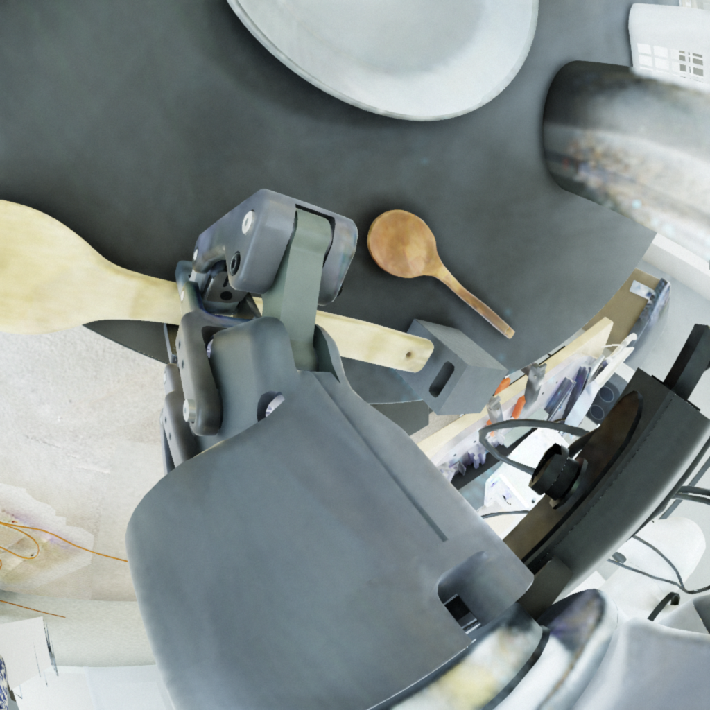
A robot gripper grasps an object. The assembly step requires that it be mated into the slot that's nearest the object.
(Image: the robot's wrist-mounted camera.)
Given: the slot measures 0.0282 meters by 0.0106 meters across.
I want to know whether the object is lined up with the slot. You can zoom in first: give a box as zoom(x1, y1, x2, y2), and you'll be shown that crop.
zoom(320, 270, 490, 440)
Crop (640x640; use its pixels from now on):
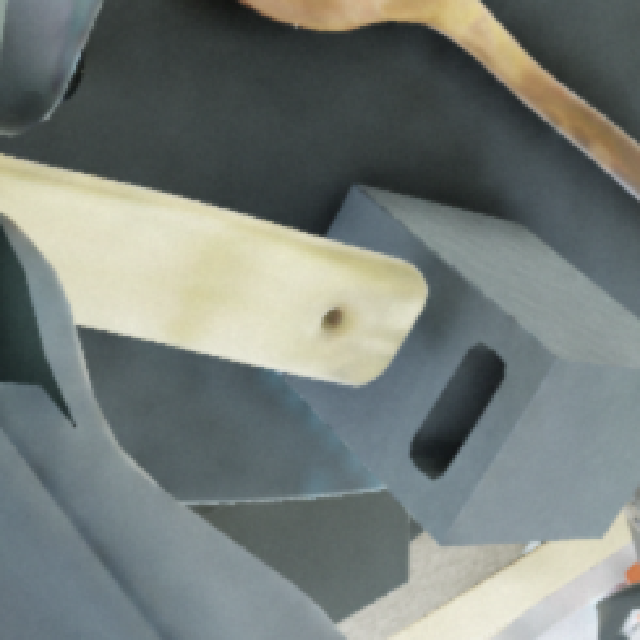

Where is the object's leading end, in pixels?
[400, 328]

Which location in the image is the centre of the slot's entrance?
[456, 412]

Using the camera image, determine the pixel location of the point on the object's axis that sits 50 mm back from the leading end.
[177, 280]

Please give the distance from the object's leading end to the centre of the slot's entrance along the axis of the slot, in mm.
15.1 mm

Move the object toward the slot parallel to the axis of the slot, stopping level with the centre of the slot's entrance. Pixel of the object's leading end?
[452, 335]

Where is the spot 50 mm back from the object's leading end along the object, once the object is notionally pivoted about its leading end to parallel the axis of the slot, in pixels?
[188, 300]

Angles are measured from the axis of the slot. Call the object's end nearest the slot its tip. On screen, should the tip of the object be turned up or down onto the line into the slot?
up

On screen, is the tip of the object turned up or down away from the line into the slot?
down

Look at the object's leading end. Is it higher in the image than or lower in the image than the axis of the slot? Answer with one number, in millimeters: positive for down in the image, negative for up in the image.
-14.1

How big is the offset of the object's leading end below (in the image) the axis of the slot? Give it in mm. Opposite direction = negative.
-14.1

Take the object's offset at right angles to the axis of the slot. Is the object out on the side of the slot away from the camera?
Yes

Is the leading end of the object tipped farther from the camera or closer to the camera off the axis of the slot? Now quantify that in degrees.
Closer, 4°
